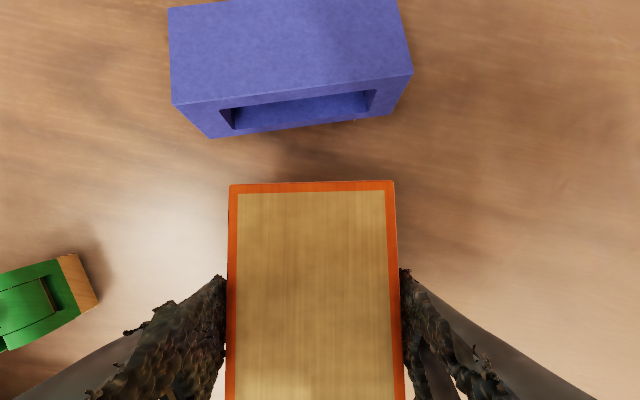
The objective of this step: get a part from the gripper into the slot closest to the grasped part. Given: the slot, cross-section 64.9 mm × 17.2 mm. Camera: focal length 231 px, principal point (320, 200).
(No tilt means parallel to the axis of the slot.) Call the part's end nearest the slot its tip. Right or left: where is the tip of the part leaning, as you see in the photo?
right

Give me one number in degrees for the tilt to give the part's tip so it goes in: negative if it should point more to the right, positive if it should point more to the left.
+7°

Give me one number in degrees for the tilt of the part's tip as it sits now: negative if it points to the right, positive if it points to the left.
-7°

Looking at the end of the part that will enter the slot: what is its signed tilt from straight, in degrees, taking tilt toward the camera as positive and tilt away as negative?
4°
